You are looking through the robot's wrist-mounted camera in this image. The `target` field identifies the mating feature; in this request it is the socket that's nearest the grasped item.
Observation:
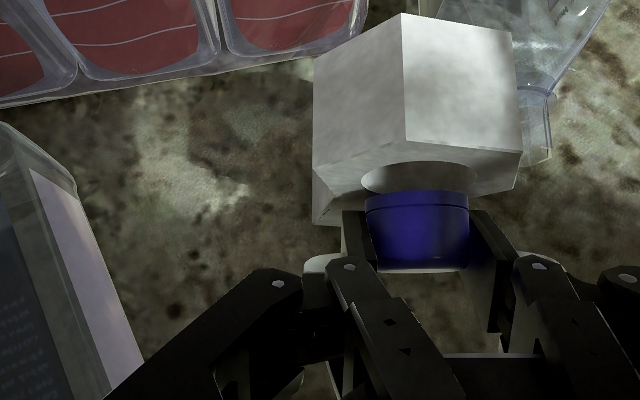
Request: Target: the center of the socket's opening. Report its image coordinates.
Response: (418, 180)
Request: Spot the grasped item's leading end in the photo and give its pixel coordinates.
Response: (415, 200)
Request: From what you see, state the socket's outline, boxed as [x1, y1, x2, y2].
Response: [361, 160, 476, 196]
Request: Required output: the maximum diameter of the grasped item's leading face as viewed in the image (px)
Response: 103
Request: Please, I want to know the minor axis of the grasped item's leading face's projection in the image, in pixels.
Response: 19
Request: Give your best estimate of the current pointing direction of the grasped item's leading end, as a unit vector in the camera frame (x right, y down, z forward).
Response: [-0.01, -0.98, 0.19]
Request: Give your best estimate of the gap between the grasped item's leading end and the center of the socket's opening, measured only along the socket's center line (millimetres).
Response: 3.1
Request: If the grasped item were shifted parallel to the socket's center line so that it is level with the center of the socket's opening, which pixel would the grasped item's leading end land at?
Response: (414, 191)
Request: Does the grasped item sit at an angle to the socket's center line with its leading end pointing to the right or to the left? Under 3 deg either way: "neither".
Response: neither
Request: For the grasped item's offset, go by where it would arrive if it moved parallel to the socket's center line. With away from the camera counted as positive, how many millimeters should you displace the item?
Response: -10.5 mm
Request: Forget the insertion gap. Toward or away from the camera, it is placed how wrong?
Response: Too far away from the camera
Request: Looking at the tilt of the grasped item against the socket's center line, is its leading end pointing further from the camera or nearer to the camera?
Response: nearer
